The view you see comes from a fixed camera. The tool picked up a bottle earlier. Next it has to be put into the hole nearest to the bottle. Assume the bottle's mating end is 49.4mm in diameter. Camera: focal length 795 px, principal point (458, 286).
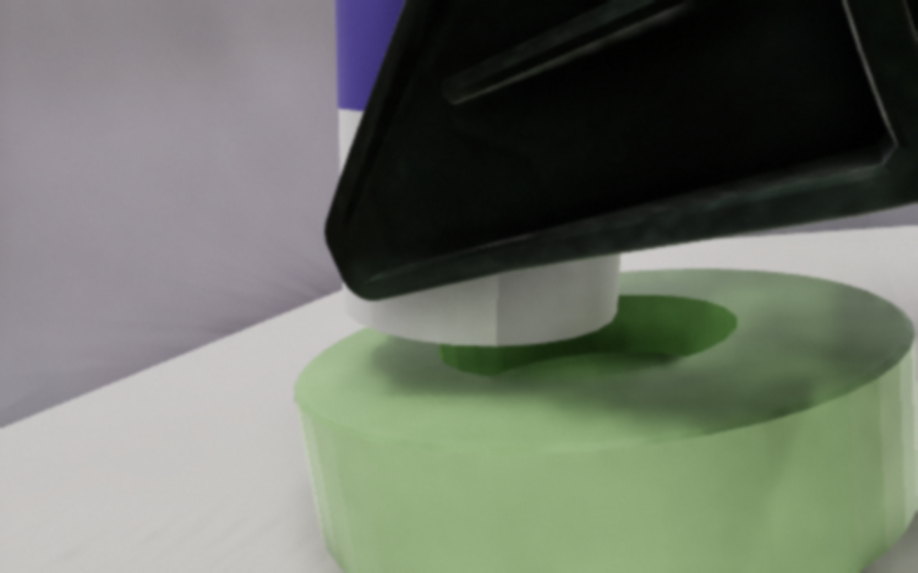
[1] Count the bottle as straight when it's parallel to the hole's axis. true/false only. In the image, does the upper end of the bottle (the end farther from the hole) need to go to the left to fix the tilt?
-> true
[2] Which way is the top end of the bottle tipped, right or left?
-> It's tipped right.
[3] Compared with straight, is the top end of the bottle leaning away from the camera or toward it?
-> Toward
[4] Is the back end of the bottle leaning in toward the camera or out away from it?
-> toward
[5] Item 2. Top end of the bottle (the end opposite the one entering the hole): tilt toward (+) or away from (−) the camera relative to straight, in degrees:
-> 3°
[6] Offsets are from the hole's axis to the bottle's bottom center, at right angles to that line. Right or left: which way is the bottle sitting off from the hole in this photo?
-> left
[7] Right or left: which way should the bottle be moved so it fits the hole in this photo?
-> right
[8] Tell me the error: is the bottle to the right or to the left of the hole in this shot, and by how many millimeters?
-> To the left, 18.2 millimeters
